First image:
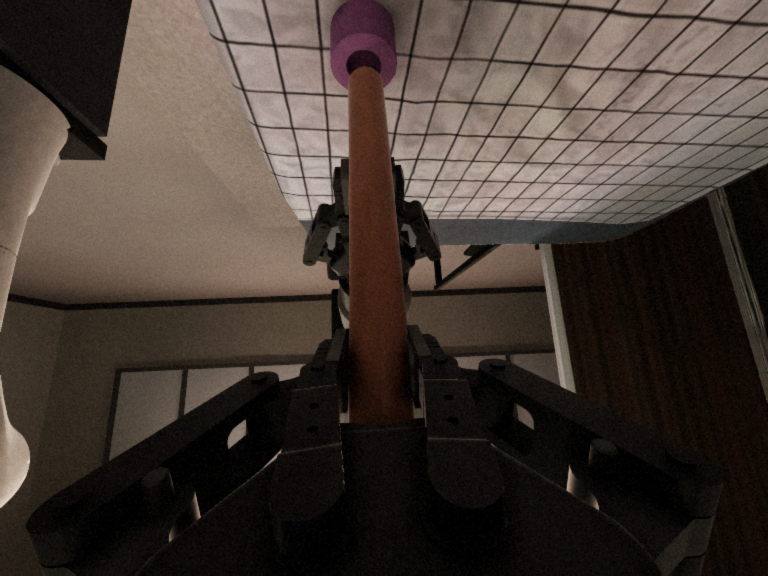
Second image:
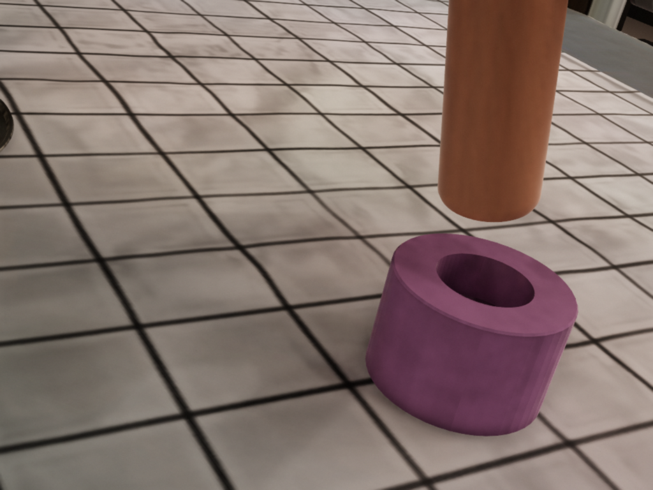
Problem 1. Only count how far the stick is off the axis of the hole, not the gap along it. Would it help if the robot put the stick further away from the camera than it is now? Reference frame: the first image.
Yes

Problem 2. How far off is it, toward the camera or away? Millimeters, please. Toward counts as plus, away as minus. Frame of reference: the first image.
+9 mm

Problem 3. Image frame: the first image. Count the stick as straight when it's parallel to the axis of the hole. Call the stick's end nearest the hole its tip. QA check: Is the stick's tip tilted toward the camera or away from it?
The tip is tilted 15° away from the camera.

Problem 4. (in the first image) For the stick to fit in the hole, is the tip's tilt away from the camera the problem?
Yes

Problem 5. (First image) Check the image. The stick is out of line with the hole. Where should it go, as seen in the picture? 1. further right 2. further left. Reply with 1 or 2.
2

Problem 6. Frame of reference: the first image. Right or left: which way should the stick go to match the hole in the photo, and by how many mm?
Left, 1 mm

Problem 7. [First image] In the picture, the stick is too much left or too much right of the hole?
Too much right
